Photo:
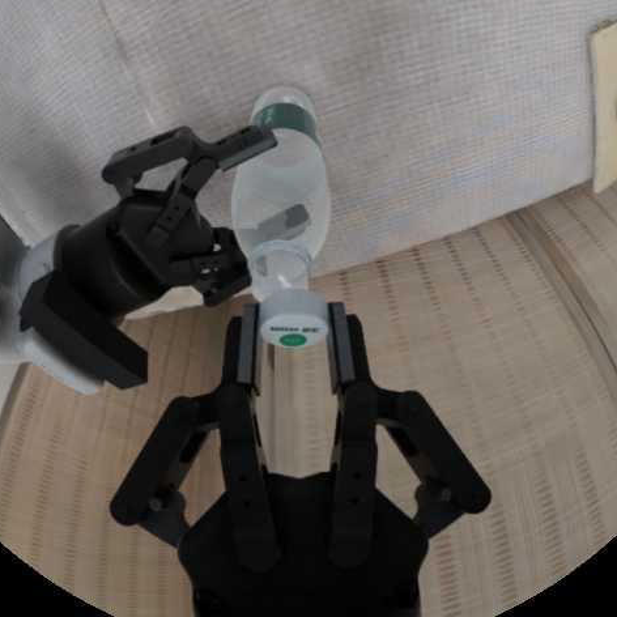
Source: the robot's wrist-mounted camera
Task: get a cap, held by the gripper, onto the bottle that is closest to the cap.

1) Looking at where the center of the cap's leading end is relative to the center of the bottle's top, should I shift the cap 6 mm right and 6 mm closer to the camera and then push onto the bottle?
No. That move goes the wrong way. Move the cap 6 mm left and 6 mm closer to the camera. Then push it straight on.

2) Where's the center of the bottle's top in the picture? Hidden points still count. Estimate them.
(279, 291)

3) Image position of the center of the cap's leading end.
(293, 308)

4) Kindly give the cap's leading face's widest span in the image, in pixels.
68

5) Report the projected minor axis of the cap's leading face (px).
38

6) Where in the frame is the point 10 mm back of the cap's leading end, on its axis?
(294, 326)

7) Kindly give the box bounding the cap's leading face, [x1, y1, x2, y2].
[259, 288, 327, 325]

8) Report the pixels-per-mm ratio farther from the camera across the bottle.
1.3

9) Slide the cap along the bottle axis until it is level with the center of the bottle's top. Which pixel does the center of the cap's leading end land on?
(293, 298)

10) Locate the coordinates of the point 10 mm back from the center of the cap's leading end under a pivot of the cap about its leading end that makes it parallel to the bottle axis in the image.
(294, 326)
